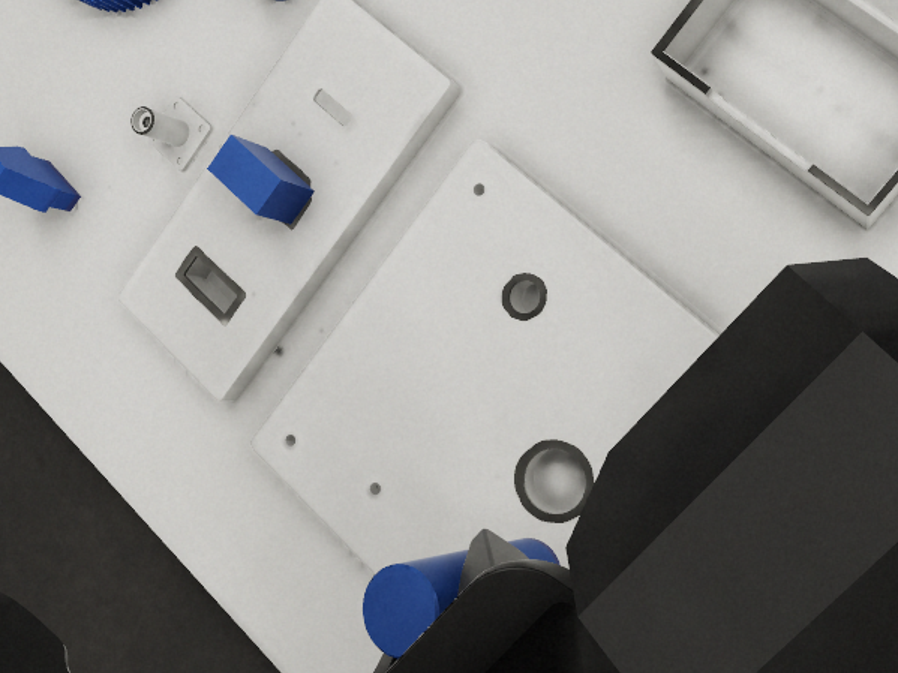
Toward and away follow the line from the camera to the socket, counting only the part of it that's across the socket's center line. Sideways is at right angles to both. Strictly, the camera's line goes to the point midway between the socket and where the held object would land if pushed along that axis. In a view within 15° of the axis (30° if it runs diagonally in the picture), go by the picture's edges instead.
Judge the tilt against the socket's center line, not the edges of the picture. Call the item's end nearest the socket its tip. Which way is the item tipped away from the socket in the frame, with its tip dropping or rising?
dropping
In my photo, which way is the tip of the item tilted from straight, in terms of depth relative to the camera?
Toward the camera
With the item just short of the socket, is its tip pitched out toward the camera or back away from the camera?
Out toward the camera
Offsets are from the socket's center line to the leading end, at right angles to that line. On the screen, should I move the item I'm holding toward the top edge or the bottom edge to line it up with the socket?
top
